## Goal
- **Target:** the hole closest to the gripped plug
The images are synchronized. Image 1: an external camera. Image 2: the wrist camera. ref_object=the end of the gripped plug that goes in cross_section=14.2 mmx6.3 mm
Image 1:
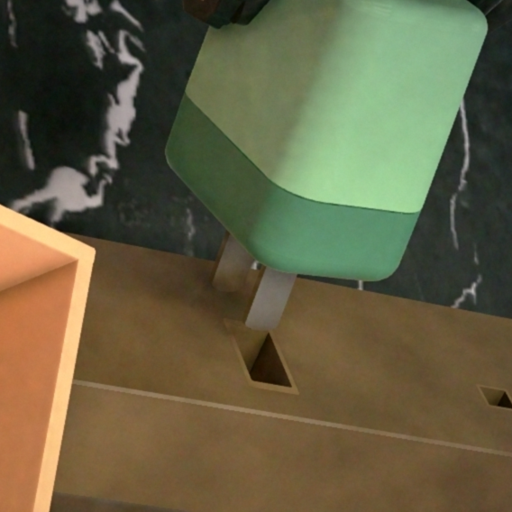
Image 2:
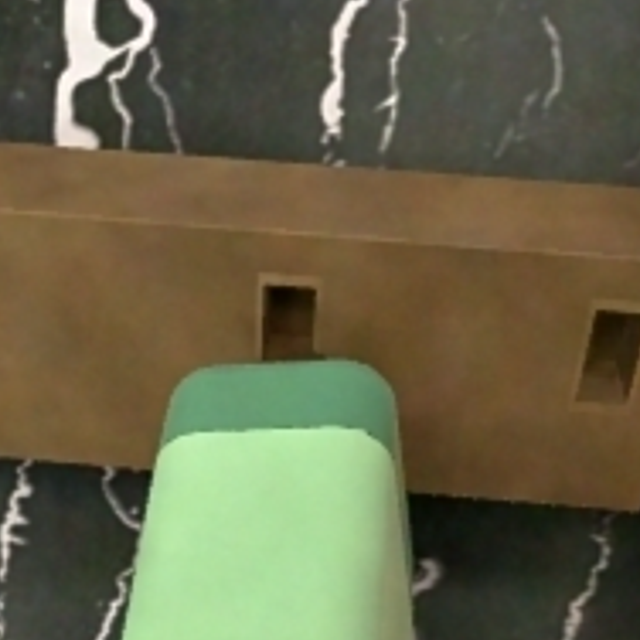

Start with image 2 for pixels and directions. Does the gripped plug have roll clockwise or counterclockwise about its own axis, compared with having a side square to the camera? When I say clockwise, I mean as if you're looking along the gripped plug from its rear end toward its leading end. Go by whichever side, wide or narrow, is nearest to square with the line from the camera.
counterclockwise
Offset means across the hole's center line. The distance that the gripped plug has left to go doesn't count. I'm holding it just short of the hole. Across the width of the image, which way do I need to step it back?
To the left.
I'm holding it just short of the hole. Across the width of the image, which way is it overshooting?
To the right.
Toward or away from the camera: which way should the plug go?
Toward the camera
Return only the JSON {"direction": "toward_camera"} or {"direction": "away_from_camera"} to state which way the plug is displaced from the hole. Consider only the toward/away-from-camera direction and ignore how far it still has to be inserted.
{"direction": "away_from_camera"}
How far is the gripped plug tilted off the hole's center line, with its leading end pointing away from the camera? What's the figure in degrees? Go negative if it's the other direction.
-7
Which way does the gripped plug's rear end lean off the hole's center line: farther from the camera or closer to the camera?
farther
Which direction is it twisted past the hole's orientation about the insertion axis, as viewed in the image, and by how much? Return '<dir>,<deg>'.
counterclockwise,10
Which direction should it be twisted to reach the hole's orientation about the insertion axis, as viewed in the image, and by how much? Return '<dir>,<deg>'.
clockwise,10
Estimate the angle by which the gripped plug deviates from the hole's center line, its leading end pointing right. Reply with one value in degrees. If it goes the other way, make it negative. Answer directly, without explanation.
-1
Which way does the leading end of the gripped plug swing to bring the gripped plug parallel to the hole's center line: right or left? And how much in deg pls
right, 1°
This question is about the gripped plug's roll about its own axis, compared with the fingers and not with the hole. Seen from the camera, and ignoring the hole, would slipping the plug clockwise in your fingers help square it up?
Yes
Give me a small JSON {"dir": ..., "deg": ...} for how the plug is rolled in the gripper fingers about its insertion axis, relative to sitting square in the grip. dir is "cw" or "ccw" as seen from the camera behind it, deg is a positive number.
{"dir": "ccw", "deg": 9}
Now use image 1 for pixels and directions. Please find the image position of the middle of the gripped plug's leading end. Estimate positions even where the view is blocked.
[240, 309]
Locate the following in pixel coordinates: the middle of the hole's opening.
[260, 355]
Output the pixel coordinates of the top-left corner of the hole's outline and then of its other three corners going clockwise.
[229, 324], [268, 331], [292, 387], [251, 380]
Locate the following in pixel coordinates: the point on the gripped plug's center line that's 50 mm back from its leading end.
[345, 26]
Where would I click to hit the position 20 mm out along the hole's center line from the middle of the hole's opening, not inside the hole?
[307, 254]
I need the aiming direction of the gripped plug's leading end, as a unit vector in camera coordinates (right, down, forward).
[-0.31, 0.88, 0.37]
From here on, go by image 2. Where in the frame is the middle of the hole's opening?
[287, 333]
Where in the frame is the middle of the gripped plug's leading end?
[309, 389]
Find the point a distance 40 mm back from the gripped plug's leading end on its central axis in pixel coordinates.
[283, 623]
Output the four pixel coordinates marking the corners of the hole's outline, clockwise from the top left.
[263, 283], [316, 287], [311, 379], [260, 375]
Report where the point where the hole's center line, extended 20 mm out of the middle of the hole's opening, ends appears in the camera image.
[273, 419]
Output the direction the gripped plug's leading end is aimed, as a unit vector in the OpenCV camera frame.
[0.09, -0.70, 0.71]
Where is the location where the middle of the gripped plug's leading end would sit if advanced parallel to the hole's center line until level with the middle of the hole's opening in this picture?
[311, 373]
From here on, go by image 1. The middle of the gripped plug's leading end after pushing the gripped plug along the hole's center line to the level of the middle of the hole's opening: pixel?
[231, 328]
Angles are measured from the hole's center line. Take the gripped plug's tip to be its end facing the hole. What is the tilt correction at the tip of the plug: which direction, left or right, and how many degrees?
Left, 4°
